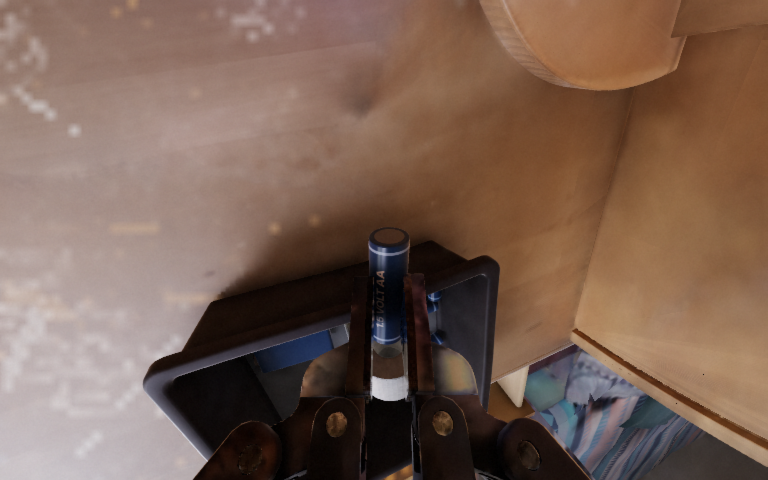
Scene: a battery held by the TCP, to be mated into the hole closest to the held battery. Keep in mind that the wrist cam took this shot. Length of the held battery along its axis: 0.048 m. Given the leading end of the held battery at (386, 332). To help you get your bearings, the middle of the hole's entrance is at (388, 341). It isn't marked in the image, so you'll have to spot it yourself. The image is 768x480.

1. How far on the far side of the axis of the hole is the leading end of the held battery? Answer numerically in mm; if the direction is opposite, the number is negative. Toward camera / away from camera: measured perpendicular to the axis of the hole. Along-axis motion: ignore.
-2.9
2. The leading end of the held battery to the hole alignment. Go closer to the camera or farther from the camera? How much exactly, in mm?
2.9 mm farther
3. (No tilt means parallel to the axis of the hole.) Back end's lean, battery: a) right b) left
a
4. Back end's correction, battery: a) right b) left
b
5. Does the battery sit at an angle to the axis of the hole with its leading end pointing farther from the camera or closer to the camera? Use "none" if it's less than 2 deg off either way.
closer
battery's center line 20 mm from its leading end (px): (386, 297)
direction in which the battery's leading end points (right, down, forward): [-0.01, 0.87, 0.50]
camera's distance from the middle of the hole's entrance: 13.8 cm
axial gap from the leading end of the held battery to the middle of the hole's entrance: 13.4 mm
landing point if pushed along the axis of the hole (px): (387, 347)
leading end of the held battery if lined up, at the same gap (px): (387, 326)
